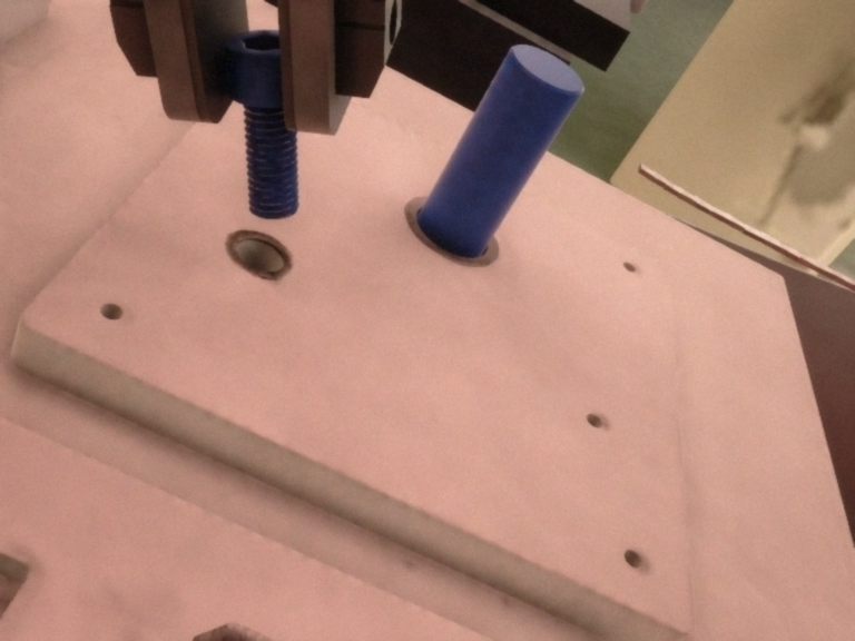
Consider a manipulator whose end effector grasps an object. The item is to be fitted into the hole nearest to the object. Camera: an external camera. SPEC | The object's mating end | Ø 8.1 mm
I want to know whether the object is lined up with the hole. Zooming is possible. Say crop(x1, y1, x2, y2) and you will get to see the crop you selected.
crop(120, 20, 430, 330)
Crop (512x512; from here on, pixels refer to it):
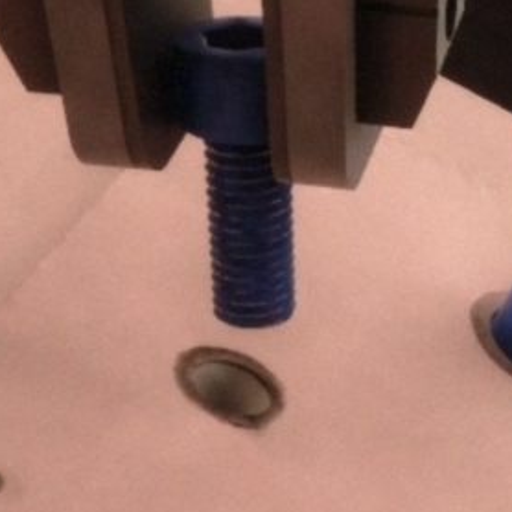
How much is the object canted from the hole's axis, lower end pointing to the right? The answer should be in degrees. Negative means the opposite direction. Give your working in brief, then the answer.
Lower end at [254, 312]
20 mm back along its center line: [246, 121]
If it were straight, that would be at [326, 148]
The difference has a component of 84.6 px to the left
At about 11.03 px/mm, that's 84.6 / 11.03 = 7.7 mm
Its top leans asin(7.7 / 20) = 23° that way, so its lower end points to the right
Final answer: 23
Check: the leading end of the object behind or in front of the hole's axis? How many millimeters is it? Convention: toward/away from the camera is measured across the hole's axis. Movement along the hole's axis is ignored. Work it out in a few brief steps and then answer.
Lower end at [254, 312], hole at [232, 386]
Gap along the axis ≈ 11.6 mm
Pushed straight in, it lands at [218, 396]
Its miss has a component of 15.0 px toward the viewer
Scale that way ≈ 5.66 px/mm
Offset = 15.0 / 5.66 = 2.7 mm
Final answer: In front, 2.7 mm
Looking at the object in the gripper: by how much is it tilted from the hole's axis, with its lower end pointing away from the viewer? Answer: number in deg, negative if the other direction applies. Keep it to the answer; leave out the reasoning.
-3
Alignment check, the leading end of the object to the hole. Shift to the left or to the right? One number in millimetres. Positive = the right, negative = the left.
0.9
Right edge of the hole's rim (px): [271, 403]
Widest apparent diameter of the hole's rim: 84 px
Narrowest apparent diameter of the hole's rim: 49 px
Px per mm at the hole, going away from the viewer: 5.6
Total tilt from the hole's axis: 23°
